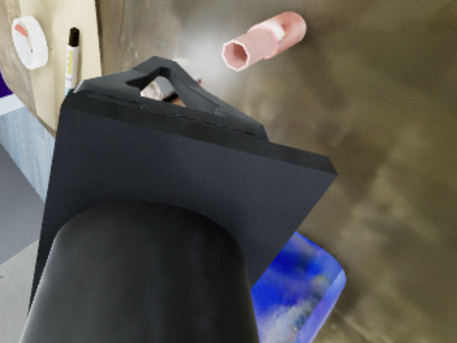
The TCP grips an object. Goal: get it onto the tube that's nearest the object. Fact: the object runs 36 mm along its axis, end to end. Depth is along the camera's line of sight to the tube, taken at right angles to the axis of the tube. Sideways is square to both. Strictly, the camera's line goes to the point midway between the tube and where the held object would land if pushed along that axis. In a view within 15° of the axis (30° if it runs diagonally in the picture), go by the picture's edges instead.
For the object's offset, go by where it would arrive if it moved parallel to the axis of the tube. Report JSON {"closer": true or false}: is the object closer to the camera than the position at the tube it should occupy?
{"closer": false}

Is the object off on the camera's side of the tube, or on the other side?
the other side

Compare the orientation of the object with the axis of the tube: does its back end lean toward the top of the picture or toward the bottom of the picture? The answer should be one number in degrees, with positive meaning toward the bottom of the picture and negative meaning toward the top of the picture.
-0.6

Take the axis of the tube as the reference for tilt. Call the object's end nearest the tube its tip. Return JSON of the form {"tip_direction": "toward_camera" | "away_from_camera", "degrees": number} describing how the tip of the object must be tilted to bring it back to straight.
{"tip_direction": "toward_camera", "degrees": 7.5}

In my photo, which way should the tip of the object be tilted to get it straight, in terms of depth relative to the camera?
Toward the camera

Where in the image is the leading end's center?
[183, 78]

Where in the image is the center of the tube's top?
[235, 55]

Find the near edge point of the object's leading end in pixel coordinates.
[199, 70]

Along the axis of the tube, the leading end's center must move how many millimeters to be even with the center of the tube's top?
36 mm

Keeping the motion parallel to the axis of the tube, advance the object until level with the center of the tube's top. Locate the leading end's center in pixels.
[218, 61]
